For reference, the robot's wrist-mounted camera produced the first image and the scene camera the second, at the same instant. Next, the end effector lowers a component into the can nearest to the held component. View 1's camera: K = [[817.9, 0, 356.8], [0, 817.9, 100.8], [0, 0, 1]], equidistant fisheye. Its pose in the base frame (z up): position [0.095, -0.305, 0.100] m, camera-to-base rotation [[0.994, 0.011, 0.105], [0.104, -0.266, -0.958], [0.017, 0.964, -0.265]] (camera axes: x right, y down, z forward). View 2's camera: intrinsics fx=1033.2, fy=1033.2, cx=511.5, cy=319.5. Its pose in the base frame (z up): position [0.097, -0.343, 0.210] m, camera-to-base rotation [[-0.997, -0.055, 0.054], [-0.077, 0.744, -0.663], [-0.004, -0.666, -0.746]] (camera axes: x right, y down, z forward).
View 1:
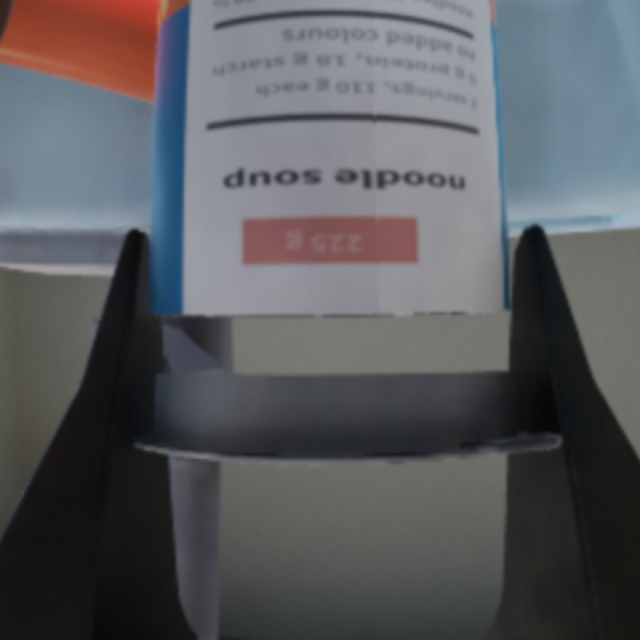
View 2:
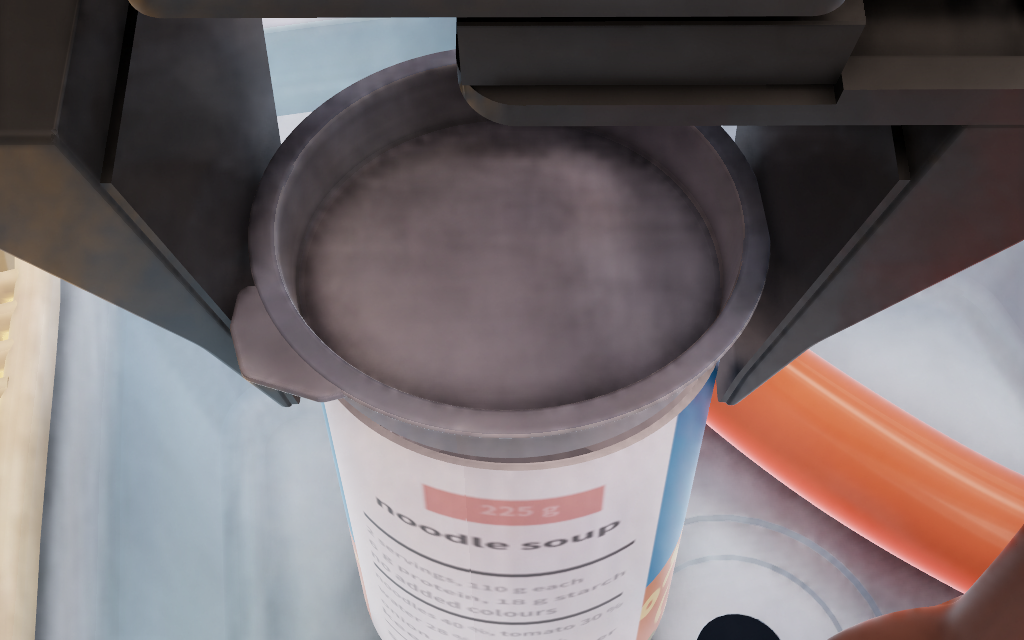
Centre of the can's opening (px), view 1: (329, 316)
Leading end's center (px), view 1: (335, 377)
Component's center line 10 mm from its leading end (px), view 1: (336, 436)
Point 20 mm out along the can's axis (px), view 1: (331, 430)
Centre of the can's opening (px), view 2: (515, 294)
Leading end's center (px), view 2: (509, 269)
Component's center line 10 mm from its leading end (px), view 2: (509, 219)
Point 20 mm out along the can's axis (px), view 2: (515, 191)
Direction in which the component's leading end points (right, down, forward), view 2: [0.00, 0.60, 0.80]
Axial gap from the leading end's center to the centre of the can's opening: 0.0104 m
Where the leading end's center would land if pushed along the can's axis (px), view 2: (510, 319)
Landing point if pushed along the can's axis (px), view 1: (334, 315)

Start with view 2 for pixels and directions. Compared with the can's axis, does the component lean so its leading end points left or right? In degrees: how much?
0°

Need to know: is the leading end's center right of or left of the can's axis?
Left

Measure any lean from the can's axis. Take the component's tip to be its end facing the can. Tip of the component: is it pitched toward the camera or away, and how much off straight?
Away, 5°

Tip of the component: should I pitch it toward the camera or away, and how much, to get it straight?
Toward, 5°

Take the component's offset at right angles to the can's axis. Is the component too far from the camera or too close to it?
Too close to the camera, by 5.1 mm.

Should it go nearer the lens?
No
